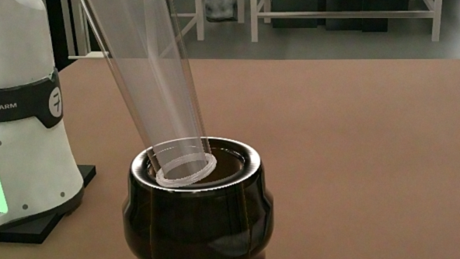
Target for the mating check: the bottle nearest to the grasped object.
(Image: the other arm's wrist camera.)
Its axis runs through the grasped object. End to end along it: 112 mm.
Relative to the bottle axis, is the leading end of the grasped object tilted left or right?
Right

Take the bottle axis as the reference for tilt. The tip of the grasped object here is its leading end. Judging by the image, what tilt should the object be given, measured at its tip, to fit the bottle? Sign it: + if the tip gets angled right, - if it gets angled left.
-14°

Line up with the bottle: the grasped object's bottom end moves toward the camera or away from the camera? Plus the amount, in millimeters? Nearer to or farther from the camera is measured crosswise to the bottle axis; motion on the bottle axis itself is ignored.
Away, 11.0 mm

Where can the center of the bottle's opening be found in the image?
(195, 162)

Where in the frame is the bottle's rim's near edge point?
(197, 183)

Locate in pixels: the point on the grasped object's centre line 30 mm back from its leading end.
(136, 27)

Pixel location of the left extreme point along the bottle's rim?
(148, 165)

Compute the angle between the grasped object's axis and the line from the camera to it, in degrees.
67°

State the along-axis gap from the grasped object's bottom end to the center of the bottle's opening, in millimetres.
2.7 mm

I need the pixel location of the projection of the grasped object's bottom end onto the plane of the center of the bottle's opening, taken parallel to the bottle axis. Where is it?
(188, 185)
